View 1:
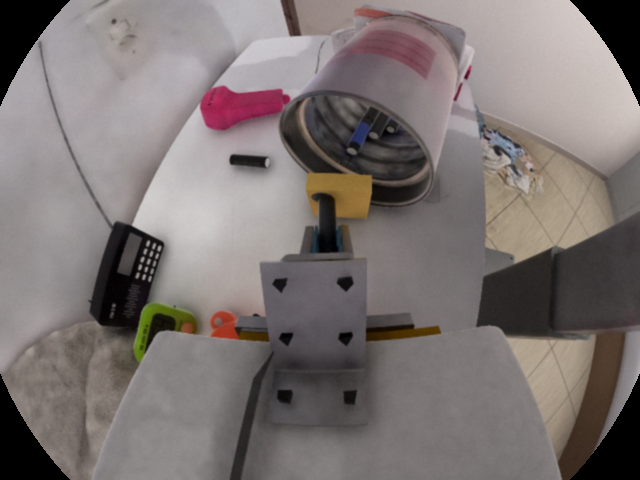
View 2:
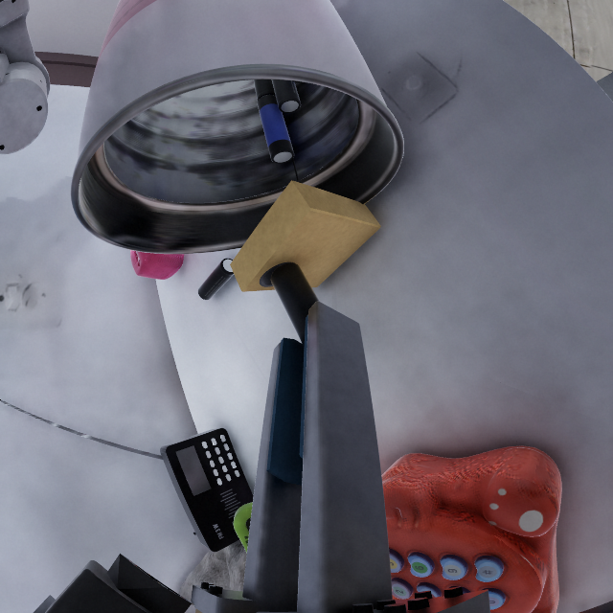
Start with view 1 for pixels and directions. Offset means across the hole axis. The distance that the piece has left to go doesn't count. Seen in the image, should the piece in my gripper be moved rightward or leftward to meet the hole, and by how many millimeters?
Leftward, 3.5 mm

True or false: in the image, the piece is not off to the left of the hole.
True

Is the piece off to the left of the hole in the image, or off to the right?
It's off to the right.

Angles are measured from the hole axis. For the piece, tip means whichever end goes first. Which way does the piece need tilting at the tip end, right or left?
Right

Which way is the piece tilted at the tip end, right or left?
Left

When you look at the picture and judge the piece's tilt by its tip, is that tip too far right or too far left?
The tip is too far left.

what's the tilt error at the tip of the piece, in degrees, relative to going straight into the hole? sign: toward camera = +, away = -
-8°
